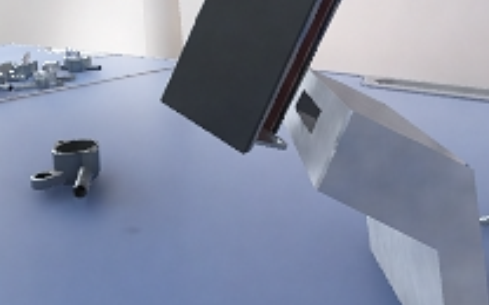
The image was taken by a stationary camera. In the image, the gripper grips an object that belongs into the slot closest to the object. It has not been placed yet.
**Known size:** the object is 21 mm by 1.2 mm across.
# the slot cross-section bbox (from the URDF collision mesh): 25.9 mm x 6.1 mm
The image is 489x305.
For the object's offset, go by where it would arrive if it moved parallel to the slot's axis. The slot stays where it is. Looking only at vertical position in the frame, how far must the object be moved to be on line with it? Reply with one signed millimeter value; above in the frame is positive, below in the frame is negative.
+10 mm
